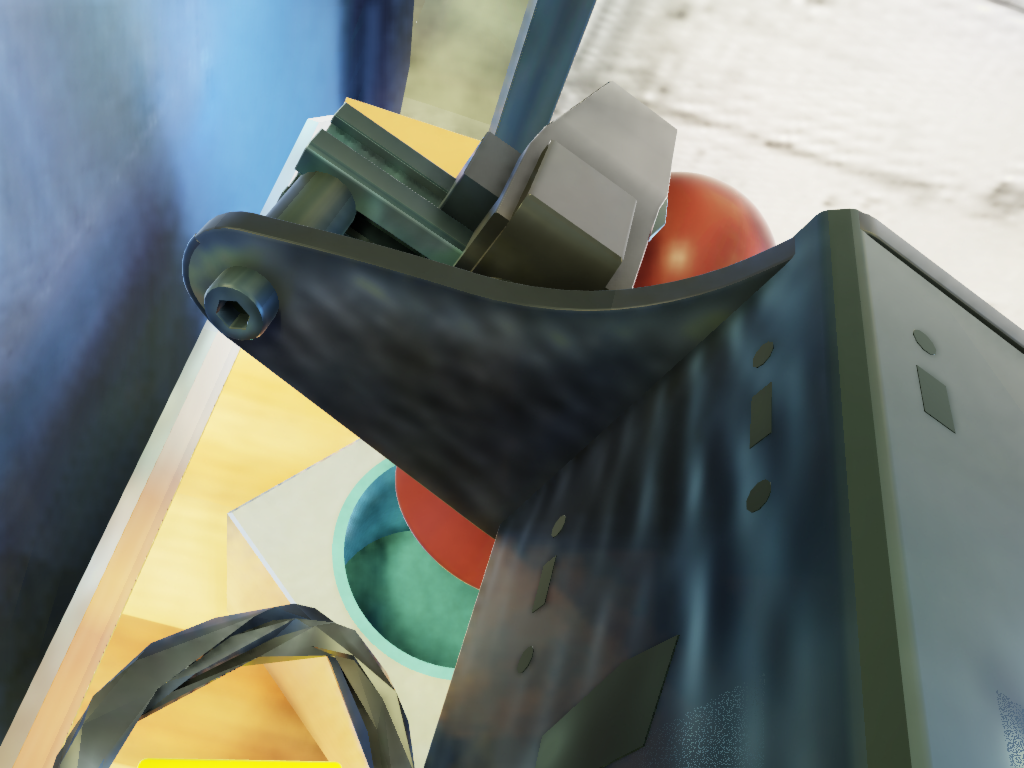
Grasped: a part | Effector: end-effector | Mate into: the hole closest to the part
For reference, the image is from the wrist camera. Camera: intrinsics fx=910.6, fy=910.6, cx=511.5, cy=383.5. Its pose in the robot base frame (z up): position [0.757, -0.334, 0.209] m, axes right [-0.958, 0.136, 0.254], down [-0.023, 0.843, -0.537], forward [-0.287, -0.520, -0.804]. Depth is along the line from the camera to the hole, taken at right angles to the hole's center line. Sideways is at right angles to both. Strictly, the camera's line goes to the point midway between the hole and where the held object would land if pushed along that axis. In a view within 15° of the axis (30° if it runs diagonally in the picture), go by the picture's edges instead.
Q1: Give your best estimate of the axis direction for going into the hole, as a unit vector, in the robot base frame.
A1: [0.00, 0.00, -1.00]
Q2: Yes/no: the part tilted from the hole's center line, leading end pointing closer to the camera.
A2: yes
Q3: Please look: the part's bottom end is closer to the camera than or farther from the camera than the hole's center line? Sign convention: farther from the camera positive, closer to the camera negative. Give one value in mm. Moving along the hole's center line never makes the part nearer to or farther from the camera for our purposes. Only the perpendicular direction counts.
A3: 5.7
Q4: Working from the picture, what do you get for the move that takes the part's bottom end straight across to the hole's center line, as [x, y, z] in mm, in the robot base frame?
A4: [4.1, 4.1, 0.0]
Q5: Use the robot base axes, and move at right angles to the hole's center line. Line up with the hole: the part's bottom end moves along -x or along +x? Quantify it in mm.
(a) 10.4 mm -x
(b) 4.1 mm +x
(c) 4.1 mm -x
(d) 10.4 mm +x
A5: b
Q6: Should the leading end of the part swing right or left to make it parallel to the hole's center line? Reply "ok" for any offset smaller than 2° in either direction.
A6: right
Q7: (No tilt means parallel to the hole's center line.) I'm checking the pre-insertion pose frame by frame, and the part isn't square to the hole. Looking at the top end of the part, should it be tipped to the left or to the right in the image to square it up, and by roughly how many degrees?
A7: To the left, about 7°
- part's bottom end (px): [491, 509]
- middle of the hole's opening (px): [459, 552]
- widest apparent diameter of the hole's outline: 230 px
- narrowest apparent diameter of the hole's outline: 210 px
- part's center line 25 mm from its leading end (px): [561, 420]
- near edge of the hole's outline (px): [405, 652]
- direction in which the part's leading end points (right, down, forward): [-0.48, 0.67, 0.56]
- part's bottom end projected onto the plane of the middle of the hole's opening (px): [478, 532]
